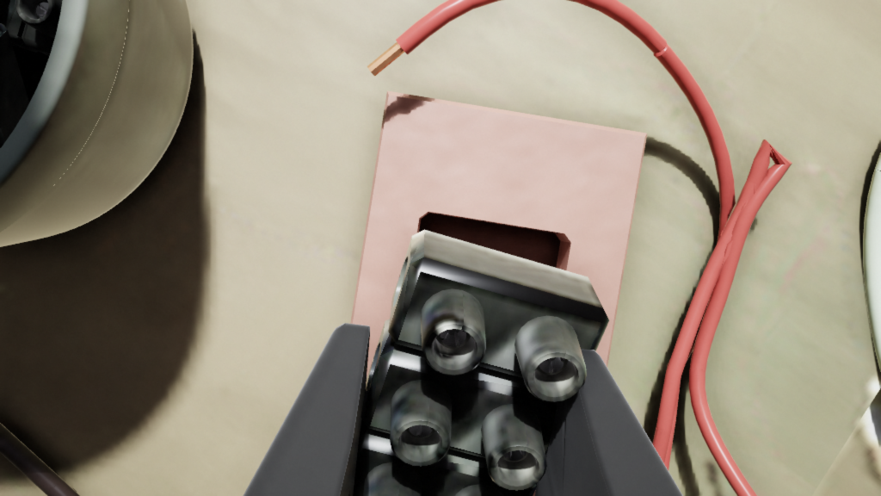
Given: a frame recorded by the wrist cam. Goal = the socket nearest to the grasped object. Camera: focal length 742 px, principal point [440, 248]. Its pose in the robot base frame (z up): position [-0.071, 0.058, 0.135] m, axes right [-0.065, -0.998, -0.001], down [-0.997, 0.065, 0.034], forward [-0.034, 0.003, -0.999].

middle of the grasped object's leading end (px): [462, 368]
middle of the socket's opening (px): [478, 331]
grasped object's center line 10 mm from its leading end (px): [466, 417]
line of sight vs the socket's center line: 8.8°
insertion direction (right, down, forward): [0.00, -0.03, 1.00]
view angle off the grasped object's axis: 30.4°
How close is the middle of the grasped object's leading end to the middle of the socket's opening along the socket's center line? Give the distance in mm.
Hard to tell when looking along the axis: about 21 to 34 mm. A side view would help.
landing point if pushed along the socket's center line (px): [458, 336]
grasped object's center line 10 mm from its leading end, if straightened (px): [465, 387]
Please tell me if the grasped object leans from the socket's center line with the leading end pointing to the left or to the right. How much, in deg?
0.6° left
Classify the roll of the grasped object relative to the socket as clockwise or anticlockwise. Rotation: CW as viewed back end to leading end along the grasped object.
clockwise
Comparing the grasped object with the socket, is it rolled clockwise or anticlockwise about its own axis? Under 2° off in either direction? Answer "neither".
clockwise
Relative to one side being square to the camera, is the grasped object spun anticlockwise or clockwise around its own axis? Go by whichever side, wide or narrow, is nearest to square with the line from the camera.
clockwise
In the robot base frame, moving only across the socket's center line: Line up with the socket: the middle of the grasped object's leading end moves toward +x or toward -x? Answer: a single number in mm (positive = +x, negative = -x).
1
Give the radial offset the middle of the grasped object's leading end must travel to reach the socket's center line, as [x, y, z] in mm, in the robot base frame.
[0.5, -3.1, 0.0]
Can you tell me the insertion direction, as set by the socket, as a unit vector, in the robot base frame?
[0.00, 0.00, -1.00]
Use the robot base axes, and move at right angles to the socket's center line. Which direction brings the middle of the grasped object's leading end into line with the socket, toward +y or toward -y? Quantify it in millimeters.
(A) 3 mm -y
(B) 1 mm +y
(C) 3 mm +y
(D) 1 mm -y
A
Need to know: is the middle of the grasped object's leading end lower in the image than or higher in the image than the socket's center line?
lower
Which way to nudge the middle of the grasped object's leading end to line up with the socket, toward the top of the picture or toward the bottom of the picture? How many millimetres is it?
1 mm up
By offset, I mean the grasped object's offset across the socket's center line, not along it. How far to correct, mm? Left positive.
-3 mm
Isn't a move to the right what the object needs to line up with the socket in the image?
Yes
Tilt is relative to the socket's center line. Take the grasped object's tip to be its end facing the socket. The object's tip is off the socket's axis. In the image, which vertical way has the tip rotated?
Up
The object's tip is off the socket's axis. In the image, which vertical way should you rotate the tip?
Down
